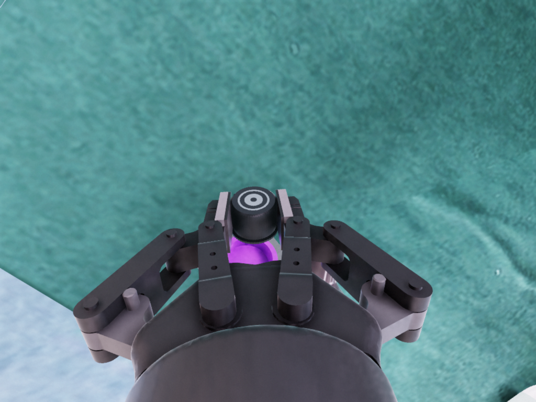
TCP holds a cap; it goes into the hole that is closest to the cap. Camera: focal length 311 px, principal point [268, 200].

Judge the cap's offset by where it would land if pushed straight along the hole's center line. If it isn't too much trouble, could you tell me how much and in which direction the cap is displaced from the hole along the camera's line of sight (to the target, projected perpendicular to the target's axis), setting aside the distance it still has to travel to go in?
1.7 mm toward the camera
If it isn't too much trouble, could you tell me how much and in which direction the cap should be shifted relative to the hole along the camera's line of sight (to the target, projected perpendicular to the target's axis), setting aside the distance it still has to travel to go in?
1.7 mm away from the camera
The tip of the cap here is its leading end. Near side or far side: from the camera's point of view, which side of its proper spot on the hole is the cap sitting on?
Near side
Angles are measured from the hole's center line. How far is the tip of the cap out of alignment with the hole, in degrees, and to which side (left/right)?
14 degrees, right
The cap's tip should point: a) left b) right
a
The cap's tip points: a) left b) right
b
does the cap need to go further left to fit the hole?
no
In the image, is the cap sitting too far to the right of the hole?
No
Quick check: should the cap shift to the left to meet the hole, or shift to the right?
It should shift to the right.
